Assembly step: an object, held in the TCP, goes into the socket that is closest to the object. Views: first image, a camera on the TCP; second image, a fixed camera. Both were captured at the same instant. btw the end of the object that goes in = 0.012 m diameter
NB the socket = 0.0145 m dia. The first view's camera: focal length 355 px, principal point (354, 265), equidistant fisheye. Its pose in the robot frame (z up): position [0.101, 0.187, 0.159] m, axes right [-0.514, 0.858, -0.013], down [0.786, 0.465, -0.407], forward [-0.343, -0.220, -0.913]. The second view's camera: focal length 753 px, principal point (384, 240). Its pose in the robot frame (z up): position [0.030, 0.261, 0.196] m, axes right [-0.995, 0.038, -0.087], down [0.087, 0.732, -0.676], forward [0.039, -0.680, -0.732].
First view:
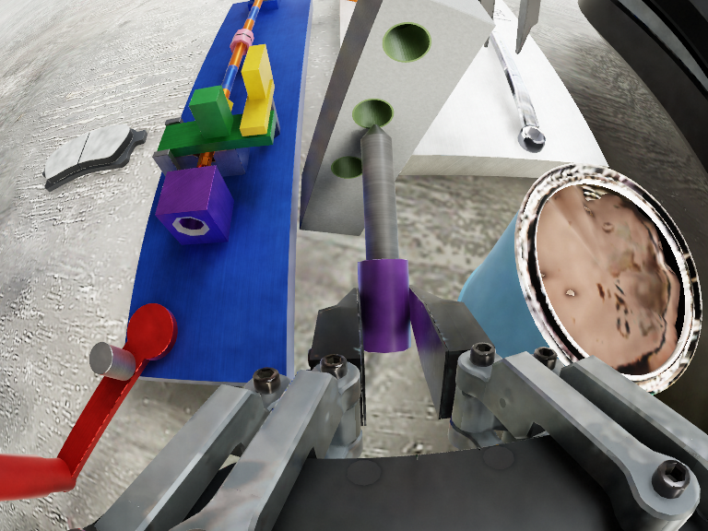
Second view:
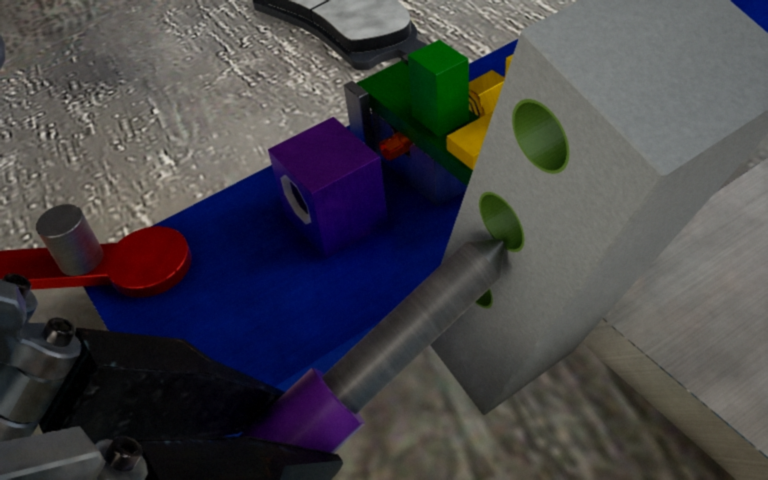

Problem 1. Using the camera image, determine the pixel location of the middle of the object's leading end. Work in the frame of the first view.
(375, 125)

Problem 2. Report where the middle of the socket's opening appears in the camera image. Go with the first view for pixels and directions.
(373, 114)

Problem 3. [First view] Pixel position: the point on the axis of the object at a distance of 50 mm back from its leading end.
(382, 252)

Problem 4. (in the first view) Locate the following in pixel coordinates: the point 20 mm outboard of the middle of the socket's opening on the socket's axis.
(377, 152)

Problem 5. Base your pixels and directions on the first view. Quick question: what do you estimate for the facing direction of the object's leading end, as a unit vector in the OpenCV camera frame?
[-0.04, -1.00, 0.06]

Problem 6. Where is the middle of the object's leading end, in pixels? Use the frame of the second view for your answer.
(501, 241)

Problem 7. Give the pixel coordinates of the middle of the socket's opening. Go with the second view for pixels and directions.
(501, 222)

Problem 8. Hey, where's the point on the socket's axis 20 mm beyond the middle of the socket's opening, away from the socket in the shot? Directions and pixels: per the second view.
(433, 263)

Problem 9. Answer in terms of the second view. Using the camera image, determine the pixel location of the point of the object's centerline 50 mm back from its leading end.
(348, 386)

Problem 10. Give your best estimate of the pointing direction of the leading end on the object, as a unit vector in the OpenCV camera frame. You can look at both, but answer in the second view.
[0.73, -0.68, 0.06]

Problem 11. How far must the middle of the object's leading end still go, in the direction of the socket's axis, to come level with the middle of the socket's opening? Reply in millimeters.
0.4 mm

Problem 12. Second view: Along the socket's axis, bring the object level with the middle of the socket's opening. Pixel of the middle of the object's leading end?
(503, 240)

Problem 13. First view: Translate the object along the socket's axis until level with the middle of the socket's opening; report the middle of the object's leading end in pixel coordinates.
(375, 124)

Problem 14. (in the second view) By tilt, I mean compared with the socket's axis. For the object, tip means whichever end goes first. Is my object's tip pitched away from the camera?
No.

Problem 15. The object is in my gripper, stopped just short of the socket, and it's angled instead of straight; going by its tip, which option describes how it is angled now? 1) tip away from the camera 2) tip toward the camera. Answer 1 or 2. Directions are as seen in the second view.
2

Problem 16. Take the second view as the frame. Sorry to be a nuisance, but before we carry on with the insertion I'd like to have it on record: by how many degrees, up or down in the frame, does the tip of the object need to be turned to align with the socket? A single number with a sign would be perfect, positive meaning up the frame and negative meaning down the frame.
-11°

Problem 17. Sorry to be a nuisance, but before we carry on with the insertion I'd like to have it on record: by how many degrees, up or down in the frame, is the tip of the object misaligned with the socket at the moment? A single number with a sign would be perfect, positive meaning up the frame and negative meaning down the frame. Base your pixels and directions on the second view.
+11°

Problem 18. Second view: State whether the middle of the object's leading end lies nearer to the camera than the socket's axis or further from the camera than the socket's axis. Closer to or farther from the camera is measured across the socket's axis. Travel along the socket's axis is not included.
Further

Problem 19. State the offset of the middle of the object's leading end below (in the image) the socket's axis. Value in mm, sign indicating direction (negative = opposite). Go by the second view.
4.0
